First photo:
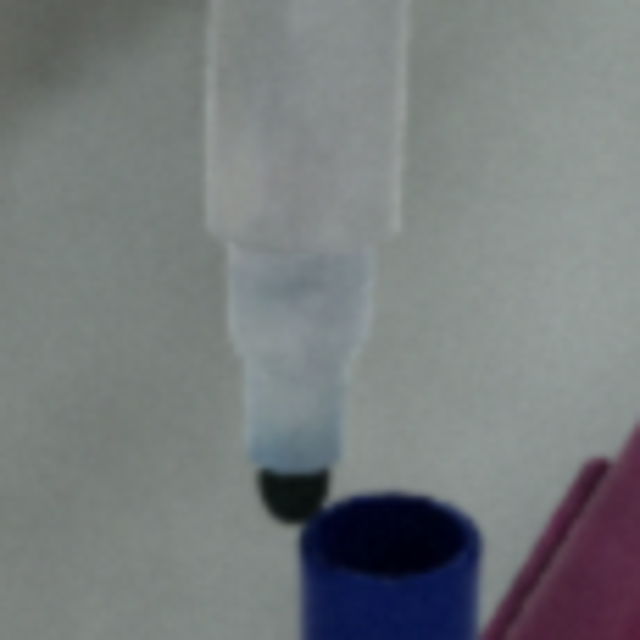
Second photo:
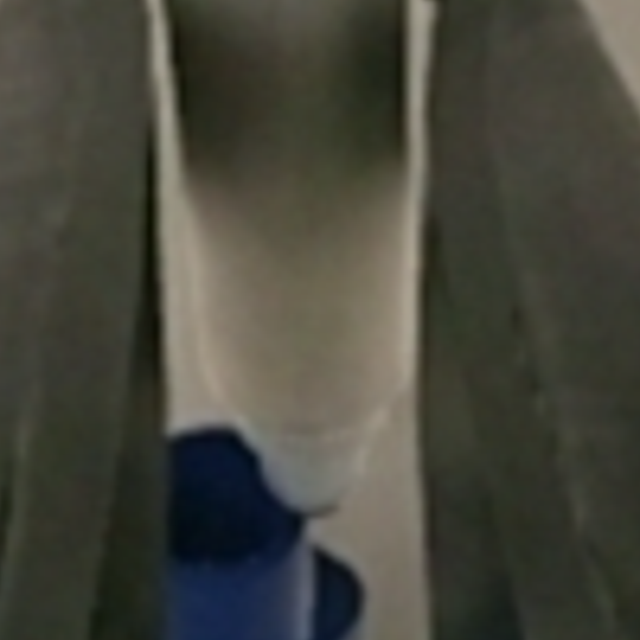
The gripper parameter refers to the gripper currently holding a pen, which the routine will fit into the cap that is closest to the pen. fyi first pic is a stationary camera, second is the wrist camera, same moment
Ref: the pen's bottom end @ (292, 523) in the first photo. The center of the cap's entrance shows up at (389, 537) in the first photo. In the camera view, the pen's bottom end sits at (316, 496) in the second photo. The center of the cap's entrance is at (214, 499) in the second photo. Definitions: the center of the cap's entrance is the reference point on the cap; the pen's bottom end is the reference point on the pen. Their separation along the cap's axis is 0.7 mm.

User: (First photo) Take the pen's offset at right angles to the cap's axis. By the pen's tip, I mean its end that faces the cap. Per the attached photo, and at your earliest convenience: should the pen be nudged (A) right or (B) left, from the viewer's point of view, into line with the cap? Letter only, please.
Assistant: A

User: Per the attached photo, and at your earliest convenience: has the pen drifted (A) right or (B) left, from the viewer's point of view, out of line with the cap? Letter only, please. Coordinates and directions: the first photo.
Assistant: B

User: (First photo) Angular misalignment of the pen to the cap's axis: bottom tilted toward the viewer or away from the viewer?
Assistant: toward

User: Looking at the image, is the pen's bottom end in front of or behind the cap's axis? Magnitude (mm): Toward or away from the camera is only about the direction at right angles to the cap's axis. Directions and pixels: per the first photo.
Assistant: 0 mm

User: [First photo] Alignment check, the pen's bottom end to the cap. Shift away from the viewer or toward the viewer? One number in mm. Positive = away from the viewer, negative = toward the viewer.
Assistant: 0
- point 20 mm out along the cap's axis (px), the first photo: (393, 183)
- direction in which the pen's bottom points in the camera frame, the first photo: [0.05, 0.92, 0.39]
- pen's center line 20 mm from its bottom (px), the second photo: (303, 296)
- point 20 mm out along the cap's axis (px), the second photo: (208, 229)
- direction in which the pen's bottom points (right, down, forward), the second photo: [0.04, 0.57, 0.82]
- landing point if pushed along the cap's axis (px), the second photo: (315, 504)
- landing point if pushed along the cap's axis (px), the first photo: (292, 534)
